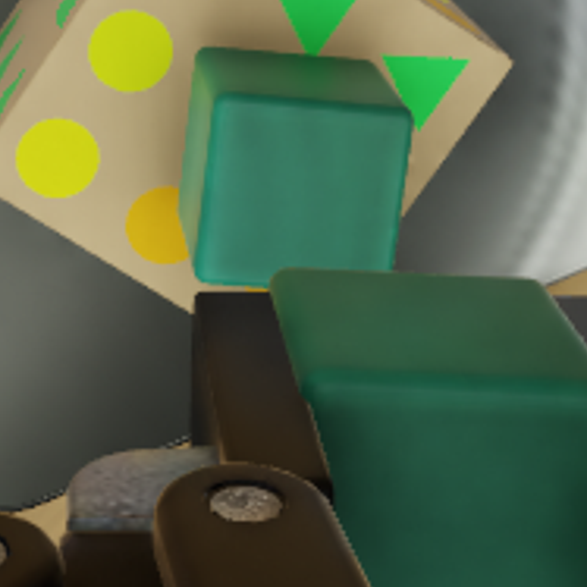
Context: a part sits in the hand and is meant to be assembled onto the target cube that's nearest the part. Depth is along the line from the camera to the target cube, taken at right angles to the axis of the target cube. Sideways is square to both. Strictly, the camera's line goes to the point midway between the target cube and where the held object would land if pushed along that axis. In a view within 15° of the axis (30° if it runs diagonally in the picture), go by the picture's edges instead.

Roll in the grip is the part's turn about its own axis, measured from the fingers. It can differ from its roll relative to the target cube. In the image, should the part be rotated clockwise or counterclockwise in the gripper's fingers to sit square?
counterclockwise
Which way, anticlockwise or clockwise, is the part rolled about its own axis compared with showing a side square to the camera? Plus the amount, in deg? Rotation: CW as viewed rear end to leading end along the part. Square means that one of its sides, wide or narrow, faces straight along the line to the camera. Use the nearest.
26° clockwise
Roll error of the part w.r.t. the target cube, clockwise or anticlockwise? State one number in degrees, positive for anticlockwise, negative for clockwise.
3
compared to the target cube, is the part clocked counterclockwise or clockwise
counterclockwise
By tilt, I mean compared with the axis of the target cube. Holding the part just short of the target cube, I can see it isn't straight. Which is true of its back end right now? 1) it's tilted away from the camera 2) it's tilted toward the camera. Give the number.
2
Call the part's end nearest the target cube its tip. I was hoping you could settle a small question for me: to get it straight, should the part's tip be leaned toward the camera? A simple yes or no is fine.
Yes
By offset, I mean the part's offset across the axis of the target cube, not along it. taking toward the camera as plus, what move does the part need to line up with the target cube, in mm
-2.7 mm
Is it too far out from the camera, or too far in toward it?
Too far in toward the camera, 2.7 mm.
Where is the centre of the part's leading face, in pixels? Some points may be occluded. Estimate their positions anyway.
[394, 396]
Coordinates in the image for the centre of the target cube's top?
[305, 200]
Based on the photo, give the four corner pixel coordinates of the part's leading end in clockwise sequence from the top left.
[267, 260], [544, 272], [517, 527], [249, 516]
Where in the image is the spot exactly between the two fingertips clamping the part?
[402, 392]
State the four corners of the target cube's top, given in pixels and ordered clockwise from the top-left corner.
[217, 96], [417, 113], [390, 302], [194, 286]
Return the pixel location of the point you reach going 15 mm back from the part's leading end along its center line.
[427, 471]
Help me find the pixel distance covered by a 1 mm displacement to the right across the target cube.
7.9
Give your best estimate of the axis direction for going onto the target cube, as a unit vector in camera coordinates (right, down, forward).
[-0.03, -0.21, 0.98]
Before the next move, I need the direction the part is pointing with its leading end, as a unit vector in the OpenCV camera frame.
[0.00, -0.19, 0.98]
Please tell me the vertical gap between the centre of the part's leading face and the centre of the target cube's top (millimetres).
59.5
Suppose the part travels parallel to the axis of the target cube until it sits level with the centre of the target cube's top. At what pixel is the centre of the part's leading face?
[295, 182]
